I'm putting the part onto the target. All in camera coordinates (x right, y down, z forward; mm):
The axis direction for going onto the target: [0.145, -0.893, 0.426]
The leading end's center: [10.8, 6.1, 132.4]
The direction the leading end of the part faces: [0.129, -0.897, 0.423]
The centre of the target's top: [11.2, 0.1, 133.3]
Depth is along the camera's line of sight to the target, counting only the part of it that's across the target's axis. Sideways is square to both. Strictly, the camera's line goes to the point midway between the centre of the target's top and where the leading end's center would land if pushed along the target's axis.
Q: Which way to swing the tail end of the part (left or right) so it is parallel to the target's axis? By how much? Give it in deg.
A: left, 0.9°

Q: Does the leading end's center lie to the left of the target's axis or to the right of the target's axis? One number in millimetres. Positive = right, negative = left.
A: 0.4

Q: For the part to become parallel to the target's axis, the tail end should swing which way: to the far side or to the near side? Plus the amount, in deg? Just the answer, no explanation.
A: near side, 0.3°

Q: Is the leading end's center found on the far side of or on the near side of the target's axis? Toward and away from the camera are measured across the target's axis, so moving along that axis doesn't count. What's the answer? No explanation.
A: far side
